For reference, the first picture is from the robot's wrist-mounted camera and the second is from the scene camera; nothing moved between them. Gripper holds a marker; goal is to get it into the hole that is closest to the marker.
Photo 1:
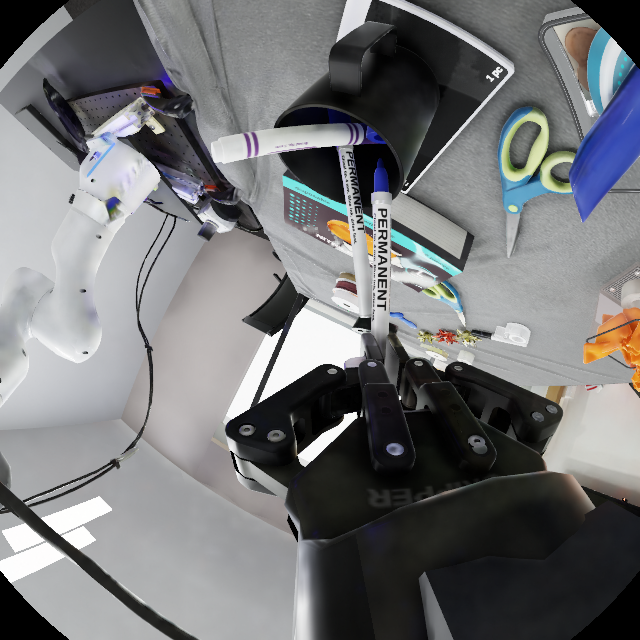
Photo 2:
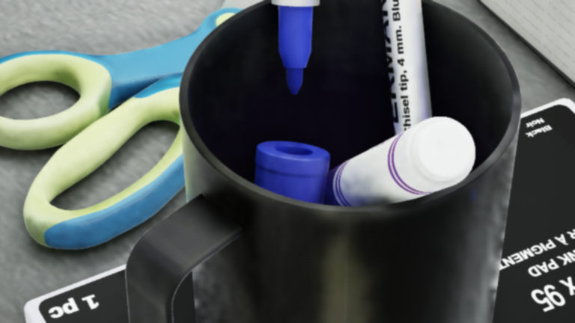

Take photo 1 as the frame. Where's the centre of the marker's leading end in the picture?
(380, 158)
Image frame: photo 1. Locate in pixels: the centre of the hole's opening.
(381, 138)
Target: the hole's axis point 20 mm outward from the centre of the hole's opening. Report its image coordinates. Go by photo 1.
(380, 167)
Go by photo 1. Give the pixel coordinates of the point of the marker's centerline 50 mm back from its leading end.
(381, 239)
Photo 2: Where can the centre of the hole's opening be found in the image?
(293, 150)
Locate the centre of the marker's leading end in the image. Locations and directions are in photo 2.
(294, 94)
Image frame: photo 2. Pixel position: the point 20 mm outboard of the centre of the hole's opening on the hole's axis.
(302, 74)
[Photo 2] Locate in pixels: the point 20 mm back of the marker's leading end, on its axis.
(296, 15)
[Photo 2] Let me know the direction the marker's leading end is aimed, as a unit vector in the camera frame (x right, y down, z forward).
[-0.02, 0.98, 0.19]
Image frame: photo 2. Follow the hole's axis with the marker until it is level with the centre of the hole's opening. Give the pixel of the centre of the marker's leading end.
(287, 151)
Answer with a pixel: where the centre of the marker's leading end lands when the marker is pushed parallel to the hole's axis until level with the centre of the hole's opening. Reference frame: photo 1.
(381, 136)
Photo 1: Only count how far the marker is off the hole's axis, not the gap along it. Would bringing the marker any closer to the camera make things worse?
Yes
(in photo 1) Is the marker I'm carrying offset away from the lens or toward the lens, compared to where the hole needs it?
It's offset toward the lens.
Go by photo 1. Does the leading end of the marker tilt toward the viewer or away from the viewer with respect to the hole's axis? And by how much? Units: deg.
away, 2°
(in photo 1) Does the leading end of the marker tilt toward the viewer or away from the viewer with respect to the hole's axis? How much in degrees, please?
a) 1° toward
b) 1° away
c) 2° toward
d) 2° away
d
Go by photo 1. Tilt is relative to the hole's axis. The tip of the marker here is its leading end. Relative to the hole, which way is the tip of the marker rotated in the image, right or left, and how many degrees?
Left, 6 degrees
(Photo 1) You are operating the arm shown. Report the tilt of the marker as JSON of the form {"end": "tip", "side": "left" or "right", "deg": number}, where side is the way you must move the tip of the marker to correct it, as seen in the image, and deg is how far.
{"end": "tip", "side": "right", "deg": 6}
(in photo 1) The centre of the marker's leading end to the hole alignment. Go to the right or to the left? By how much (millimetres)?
right, 0.3 mm
